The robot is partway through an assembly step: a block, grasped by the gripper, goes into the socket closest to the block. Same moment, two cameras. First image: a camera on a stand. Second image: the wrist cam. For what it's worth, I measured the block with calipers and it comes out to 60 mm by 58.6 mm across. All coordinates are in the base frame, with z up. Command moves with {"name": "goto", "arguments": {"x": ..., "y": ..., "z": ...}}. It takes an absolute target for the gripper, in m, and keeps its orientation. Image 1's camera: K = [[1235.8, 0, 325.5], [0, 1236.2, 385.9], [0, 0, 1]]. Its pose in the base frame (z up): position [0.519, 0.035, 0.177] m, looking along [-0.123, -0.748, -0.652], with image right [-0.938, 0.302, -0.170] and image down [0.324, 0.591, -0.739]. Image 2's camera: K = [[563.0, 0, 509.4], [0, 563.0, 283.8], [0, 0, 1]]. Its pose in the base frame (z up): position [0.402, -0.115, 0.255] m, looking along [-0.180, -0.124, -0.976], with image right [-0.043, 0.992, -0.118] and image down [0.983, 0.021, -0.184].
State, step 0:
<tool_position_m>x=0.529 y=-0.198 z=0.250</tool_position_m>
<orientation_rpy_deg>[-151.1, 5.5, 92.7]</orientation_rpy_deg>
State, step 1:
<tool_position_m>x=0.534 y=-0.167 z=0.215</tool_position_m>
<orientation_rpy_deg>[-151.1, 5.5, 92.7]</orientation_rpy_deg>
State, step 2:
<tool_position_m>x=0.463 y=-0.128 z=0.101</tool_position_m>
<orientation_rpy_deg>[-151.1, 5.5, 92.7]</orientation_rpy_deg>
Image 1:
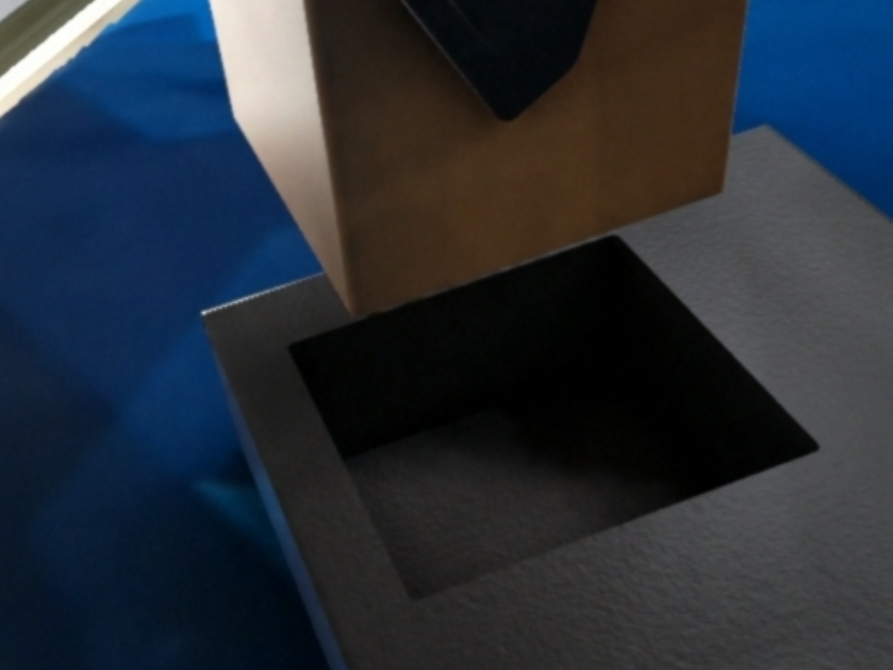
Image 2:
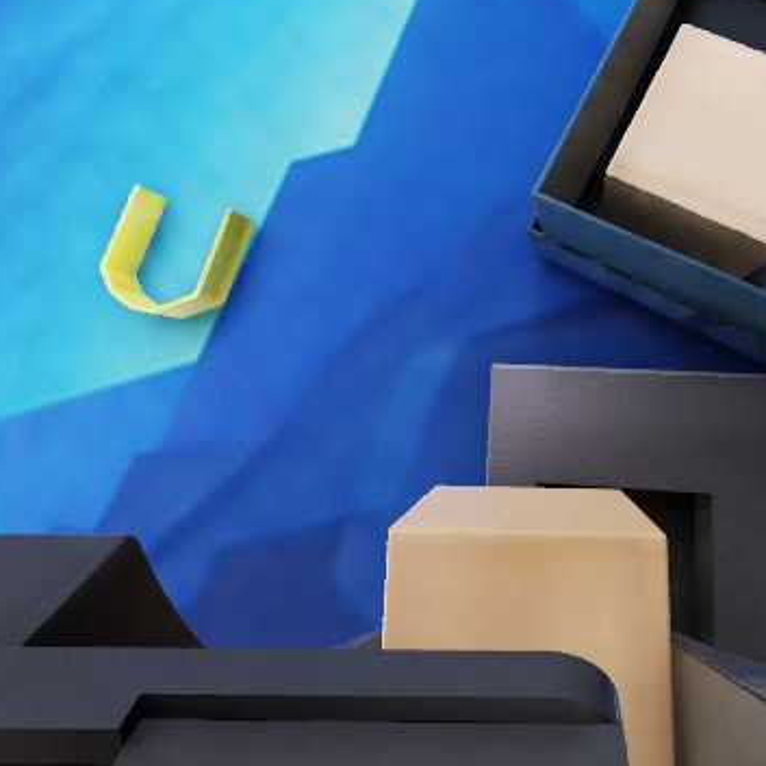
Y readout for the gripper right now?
-0.128

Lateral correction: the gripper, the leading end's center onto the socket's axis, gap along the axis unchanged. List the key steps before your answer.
Now at x=0.463 y=-0.128 z=0.101
Move by x=0.004 y=0.030 z=0.000
x: 0.463 + 0.004 = 0.467
y: -0.128 + 0.030 = -0.098
z: 0.101 + 0.000 = 0.101
Answer: {"name": "goto", "arguments": {"x": 0.467, "y": -0.098, "z": 0.101}}

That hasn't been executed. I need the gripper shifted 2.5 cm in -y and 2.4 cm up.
{"name": "goto", "arguments": {"x": 0.463, "y": -0.153, "z": 0.125}}
